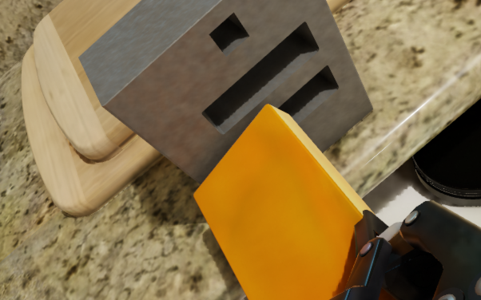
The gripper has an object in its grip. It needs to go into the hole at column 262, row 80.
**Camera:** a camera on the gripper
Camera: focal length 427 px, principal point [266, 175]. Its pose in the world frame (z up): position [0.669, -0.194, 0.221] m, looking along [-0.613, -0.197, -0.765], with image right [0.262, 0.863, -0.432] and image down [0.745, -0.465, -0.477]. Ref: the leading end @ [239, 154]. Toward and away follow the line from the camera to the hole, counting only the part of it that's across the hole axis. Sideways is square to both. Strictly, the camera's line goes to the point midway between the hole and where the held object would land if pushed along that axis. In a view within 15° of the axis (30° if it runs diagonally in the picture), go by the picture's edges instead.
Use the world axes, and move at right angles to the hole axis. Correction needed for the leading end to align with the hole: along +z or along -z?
+z
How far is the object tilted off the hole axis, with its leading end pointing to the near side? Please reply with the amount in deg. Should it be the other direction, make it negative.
7
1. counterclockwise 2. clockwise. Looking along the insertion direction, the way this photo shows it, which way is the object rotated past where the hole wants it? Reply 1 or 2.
1
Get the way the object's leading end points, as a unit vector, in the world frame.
[-0.97, -0.21, 0.12]
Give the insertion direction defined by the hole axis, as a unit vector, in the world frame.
[-0.96, -0.27, 0.00]
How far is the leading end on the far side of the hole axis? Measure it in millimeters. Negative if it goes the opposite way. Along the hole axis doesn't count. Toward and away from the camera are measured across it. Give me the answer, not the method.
20.2
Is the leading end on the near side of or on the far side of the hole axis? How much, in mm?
far side, 20.2 mm
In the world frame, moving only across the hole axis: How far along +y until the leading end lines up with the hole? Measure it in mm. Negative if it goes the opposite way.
32.2
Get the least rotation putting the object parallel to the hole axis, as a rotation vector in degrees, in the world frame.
[2, -7, 3]
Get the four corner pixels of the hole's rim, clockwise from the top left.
[200, 113], [305, 20], [320, 49], [222, 135]
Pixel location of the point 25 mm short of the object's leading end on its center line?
[261, 186]
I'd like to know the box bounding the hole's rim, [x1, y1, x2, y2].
[200, 20, 320, 135]
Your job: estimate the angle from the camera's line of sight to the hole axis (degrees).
40°
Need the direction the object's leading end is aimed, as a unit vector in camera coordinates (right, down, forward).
[-0.49, -0.68, 0.55]
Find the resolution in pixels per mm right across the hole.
2.0
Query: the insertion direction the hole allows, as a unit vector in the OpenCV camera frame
[-0.48, -0.59, 0.64]
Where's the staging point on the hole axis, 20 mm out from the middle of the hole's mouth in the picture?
[282, 99]
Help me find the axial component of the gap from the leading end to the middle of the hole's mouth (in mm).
7.5 mm
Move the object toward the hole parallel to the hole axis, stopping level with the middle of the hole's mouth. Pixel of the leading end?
[233, 146]
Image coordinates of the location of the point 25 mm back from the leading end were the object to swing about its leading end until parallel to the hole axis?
[261, 182]
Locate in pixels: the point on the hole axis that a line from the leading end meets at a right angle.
[269, 87]
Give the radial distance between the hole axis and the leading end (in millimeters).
39.9 mm
